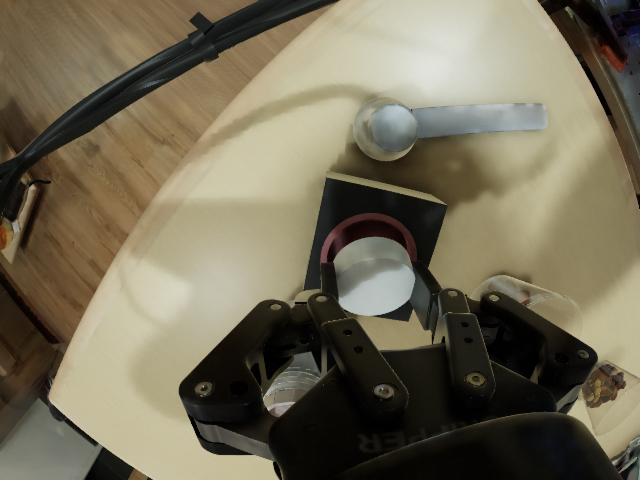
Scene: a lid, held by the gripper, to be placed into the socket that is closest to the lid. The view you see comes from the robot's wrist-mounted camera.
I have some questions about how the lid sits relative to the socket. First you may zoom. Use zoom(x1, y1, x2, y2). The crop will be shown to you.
zoom(280, 170, 450, 340)
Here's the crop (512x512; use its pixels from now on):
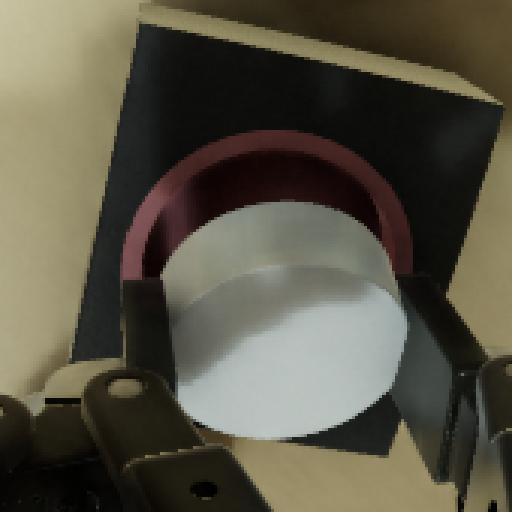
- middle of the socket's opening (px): (269, 273)
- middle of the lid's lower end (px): (275, 295)
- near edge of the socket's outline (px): (232, 155)
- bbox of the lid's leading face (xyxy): [157, 200, 391, 376]
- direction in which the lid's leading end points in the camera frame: [0.01, -0.61, 0.80]
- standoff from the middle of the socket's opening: 9 mm
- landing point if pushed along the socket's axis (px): (269, 275)
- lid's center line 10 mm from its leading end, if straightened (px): (282, 318)
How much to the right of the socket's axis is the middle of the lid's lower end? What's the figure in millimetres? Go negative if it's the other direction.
0
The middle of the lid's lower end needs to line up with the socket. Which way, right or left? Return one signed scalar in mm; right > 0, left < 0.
0
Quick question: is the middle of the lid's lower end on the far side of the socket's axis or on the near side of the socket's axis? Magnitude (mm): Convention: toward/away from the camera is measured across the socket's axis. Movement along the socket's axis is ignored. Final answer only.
0 mm
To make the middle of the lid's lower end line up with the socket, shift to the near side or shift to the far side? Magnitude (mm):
0 mm
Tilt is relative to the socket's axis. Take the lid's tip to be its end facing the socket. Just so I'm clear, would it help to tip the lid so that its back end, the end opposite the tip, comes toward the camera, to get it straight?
Yes
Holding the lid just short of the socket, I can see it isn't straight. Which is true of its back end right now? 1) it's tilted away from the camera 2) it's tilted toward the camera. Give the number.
1
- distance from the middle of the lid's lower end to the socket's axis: 1 mm
